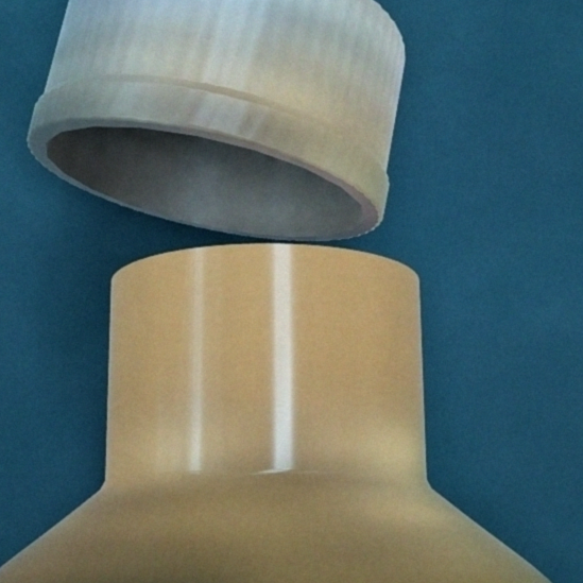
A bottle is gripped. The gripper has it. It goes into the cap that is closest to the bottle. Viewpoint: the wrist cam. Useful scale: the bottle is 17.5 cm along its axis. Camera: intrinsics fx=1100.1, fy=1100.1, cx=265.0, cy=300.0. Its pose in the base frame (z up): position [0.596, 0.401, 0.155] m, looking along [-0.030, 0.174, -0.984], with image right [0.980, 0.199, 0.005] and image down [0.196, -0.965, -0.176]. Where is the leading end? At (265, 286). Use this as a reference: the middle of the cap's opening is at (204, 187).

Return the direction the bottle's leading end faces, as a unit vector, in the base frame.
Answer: [-0.20, 0.98, -0.06]
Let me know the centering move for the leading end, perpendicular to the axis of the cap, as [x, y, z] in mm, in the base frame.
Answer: [-9.2, 0.0, -2.1]
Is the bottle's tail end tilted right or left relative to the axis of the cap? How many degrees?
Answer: 11 deg right
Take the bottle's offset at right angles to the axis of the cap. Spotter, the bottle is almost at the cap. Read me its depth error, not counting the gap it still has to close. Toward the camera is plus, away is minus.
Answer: +2.7 mm
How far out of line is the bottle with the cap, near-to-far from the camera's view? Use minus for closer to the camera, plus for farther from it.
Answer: -2.7 mm
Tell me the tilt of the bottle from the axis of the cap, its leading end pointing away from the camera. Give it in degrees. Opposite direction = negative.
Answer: 4
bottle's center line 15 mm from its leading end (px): (265, 420)
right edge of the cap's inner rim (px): (362, 222)
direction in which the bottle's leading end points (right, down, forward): [0.00, -0.97, 0.23]
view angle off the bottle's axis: 76 deg
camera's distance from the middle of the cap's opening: 12.8 cm
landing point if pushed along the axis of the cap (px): (283, 198)
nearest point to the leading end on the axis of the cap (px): (186, 273)
